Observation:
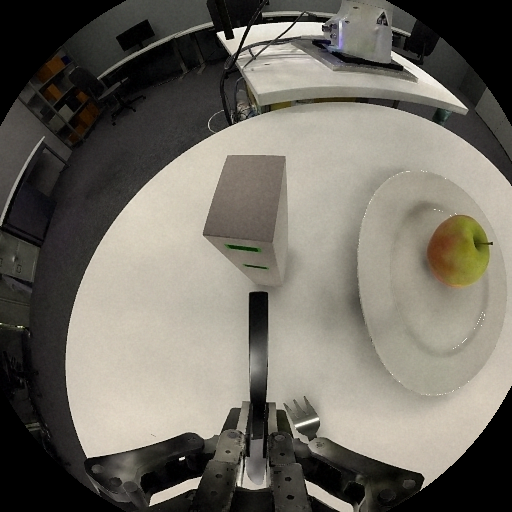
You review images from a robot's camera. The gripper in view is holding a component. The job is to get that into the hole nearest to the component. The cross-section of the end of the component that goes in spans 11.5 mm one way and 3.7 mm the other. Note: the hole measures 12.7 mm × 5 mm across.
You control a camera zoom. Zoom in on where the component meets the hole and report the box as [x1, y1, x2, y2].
[170, 240, 320, 390]
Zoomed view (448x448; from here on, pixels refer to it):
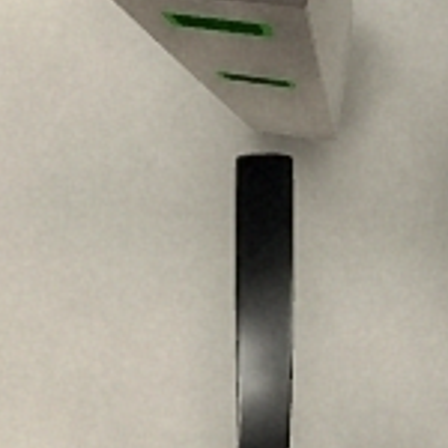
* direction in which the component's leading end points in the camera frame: [0.01, -1.00, 0.06]
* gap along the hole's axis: 13.6 mm
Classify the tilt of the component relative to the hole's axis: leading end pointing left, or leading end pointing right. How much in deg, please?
left, 10°
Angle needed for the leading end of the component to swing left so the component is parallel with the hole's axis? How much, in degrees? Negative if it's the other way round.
-10
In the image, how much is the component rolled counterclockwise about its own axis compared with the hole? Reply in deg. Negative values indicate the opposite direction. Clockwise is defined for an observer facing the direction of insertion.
-21
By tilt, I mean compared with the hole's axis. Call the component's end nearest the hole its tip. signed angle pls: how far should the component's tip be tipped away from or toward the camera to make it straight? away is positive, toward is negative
+11°
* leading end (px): (264,154)
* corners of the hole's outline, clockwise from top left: (221,72), (287,81), (289,87), (226,78)
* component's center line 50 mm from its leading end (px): (262,386)
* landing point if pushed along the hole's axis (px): (276,86)
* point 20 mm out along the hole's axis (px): (237,183)
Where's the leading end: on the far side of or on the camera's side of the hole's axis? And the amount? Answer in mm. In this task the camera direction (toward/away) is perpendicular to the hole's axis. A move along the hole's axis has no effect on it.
Can't tell exactly from this view: somewhere between 6.0 mm to the camera's side and 7.0 mm to the far side. A closer look or another angle would help.
